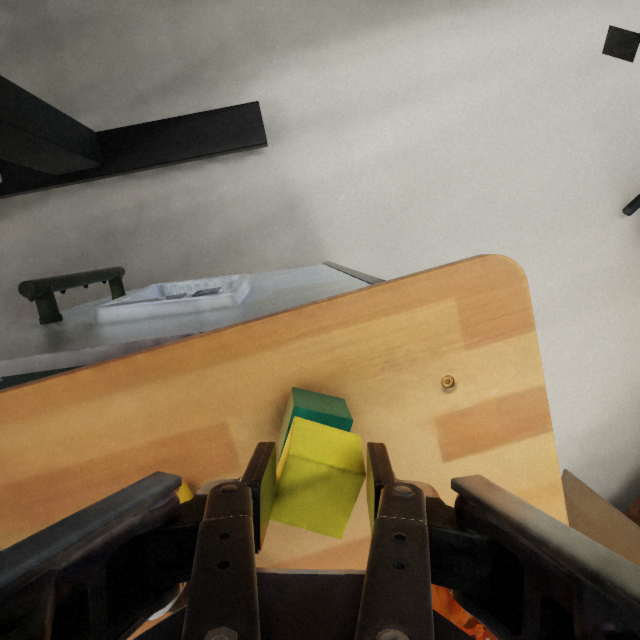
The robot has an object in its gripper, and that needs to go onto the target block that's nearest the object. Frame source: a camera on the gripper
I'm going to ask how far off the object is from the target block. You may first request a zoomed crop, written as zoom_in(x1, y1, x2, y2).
zoom_in(230, 370, 390, 530)
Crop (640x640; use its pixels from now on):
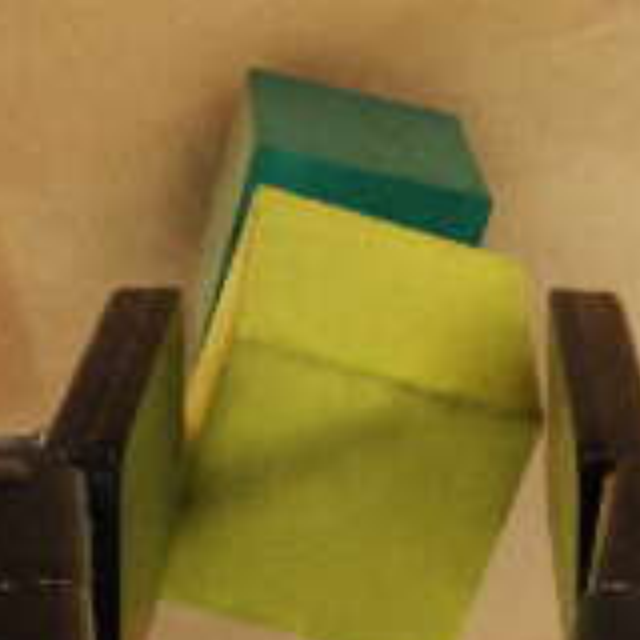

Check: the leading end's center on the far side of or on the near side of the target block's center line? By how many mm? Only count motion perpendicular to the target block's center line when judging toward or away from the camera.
3 mm to the near side

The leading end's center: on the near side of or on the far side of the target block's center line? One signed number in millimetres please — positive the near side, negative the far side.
3

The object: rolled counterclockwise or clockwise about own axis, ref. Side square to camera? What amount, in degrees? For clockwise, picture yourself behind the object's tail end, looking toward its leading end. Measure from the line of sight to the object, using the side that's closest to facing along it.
15° clockwise

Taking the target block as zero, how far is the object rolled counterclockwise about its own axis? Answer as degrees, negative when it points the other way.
-2

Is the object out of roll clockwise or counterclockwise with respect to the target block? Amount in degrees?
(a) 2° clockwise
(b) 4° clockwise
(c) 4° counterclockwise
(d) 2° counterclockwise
a

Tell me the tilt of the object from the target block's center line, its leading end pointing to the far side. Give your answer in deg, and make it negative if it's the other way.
-3

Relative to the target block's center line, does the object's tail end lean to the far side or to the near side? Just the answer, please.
Far side

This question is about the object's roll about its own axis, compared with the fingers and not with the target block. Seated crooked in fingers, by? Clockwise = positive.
+18°

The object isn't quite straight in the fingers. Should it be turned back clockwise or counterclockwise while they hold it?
It should be turned back counterclockwise, 18 degrees.
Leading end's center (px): (349,338)
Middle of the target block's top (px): (343,288)
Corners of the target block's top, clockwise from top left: (254,144), (497,200), (429,427), (190,377)
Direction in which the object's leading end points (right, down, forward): [0.02, -0.24, 0.97]
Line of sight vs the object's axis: 31°
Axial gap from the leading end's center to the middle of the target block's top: 18 mm
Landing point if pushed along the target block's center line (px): (337,264)
